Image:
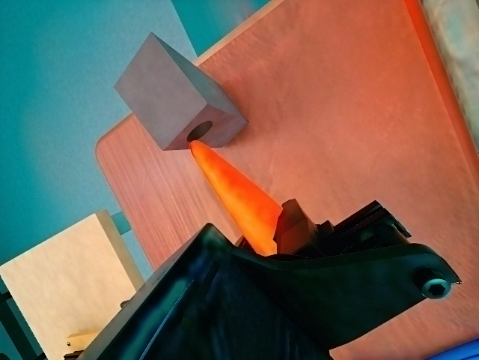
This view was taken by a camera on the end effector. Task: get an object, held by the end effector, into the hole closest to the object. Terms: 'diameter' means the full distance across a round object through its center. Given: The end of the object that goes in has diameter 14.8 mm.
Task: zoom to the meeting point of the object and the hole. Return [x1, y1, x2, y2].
[140, 100, 260, 220]
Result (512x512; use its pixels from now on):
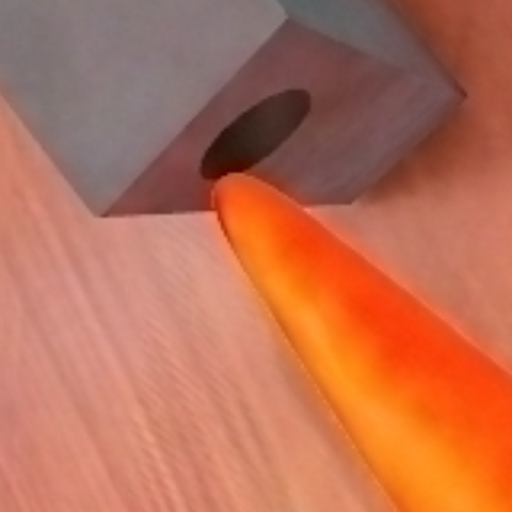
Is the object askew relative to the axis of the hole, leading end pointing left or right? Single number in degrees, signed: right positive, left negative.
-4
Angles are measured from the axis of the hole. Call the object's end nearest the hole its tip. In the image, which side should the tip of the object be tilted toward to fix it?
Right
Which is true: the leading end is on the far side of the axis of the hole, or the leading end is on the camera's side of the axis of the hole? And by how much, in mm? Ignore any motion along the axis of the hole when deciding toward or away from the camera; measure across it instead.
1 mm to the camera's side
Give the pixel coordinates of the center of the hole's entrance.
(256, 136)
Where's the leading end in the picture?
(221, 180)
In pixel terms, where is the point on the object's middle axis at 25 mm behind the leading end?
(343, 317)
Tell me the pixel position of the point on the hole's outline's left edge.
(202, 177)
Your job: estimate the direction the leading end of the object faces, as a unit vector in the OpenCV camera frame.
[-0.67, -0.74, 0.04]
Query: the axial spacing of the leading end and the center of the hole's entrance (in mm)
2
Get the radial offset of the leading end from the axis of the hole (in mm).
8
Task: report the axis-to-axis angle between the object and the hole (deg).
4
